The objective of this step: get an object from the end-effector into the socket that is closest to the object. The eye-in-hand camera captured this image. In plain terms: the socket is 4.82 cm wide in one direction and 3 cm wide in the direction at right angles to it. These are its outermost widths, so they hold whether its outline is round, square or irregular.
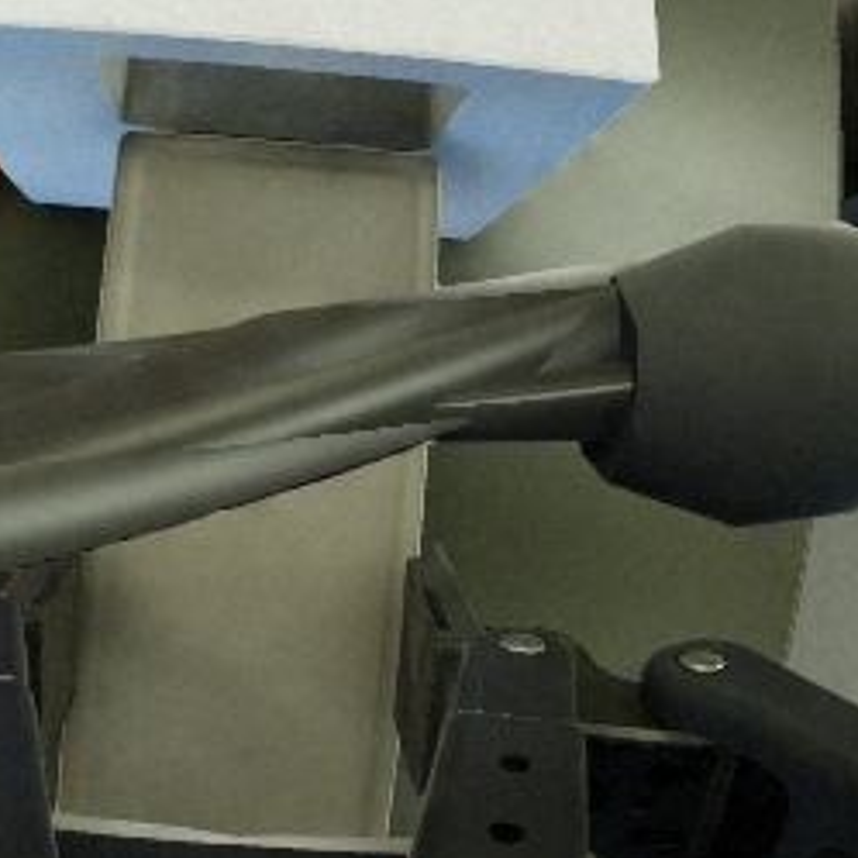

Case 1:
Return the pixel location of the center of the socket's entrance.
(278, 106)
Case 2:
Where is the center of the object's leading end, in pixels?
(275, 164)
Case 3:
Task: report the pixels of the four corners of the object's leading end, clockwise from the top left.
(120, 125), (440, 152), (403, 197), (135, 175)
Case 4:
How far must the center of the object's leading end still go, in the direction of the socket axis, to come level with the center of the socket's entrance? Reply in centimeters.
0.44 cm
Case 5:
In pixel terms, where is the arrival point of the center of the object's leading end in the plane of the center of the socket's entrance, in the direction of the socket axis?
(277, 137)
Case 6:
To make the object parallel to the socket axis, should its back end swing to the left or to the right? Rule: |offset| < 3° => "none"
none
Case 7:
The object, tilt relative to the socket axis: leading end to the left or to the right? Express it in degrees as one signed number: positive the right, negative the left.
-1
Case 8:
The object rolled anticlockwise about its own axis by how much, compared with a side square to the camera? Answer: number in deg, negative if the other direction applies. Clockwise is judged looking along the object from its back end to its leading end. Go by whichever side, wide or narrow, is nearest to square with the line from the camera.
-3
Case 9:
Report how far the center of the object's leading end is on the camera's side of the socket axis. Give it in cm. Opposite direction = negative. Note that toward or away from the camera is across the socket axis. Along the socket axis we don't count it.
-1.50
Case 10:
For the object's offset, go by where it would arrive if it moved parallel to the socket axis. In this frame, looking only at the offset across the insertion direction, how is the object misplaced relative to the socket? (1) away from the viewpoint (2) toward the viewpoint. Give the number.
1
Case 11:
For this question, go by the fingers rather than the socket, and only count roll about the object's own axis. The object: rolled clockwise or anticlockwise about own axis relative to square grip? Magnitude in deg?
clockwise, 2°
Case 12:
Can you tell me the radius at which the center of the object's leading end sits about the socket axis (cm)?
1.50 cm
